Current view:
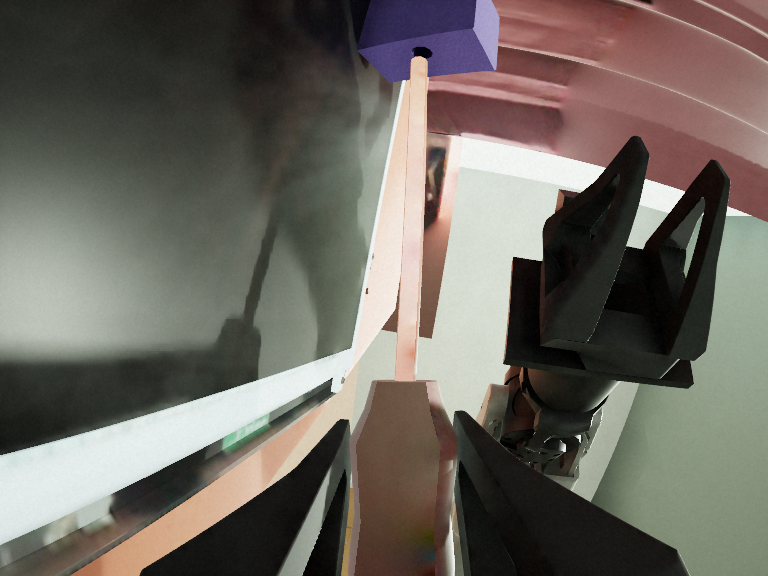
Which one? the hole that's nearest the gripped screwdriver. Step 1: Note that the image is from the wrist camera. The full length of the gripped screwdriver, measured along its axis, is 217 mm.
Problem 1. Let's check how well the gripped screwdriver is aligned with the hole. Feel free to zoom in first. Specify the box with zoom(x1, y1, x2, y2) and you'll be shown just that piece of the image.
zoom(360, 0, 490, 130)
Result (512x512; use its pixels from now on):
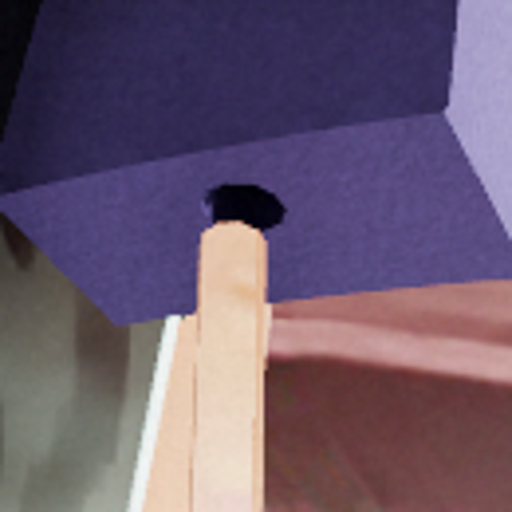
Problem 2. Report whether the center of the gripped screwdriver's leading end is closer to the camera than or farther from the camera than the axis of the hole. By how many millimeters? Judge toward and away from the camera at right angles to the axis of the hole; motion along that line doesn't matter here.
3.5 mm closer
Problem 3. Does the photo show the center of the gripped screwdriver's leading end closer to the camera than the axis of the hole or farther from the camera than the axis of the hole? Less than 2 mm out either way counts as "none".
closer
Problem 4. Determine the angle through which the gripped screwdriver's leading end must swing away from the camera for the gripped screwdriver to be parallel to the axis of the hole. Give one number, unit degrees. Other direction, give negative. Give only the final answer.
-9
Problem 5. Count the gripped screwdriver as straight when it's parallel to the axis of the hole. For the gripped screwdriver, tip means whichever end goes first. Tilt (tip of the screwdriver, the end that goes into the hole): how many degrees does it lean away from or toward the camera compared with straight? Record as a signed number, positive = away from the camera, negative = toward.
9°
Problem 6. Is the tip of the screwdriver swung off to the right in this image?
No.
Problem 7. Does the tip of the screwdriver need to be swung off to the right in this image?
Yes.
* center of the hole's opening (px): [242, 208]
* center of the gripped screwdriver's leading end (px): [232, 243]
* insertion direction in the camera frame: [0.17, -0.98, 0.03]
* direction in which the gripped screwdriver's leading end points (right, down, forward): [0.04, -0.98, 0.18]
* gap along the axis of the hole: 7.0 mm
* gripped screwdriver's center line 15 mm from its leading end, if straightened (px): [208, 375]
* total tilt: 12 degrees
